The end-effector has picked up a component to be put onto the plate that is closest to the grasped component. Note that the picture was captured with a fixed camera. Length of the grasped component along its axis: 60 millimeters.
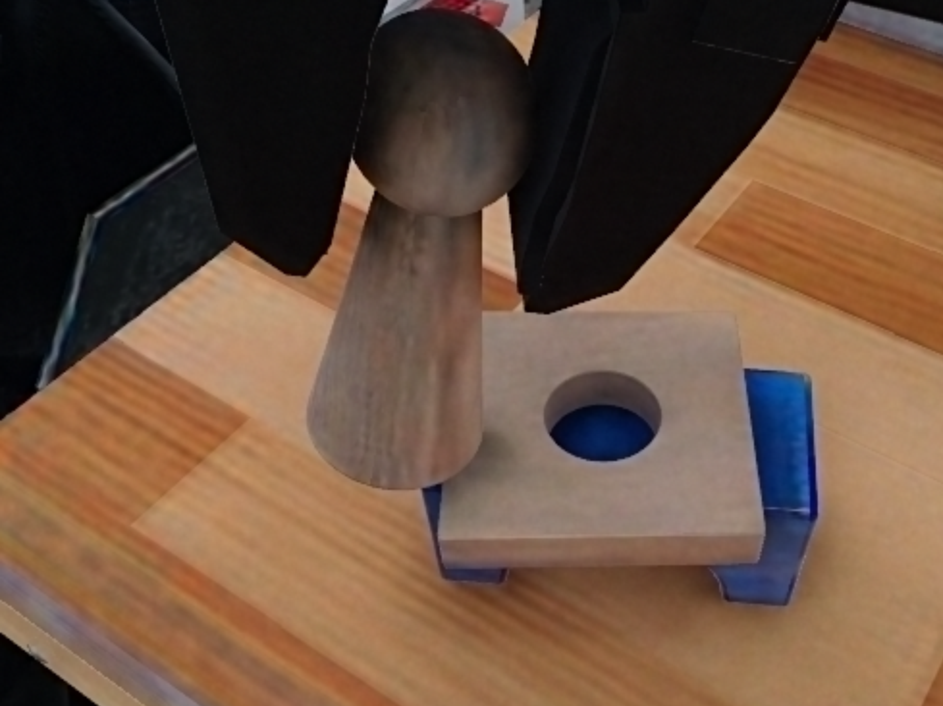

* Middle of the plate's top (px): (600, 412)
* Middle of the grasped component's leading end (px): (396, 421)
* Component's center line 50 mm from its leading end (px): (441, 117)
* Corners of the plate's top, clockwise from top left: (458, 309), (737, 309), (768, 534), (435, 537)
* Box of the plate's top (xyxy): [435, 309, 768, 537]
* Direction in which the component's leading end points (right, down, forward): [-0.25, 0.61, 0.75]
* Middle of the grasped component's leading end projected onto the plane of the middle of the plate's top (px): (404, 456)

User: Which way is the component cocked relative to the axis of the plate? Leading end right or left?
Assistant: Left

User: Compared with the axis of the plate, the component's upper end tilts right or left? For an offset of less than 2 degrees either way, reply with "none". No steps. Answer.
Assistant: Right

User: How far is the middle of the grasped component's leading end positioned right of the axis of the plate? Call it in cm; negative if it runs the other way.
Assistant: -2.9

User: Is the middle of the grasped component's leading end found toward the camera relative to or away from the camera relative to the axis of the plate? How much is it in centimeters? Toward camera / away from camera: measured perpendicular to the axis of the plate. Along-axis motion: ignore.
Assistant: Toward, 0.4 cm

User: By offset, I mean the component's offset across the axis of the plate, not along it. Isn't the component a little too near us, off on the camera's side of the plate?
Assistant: Yes
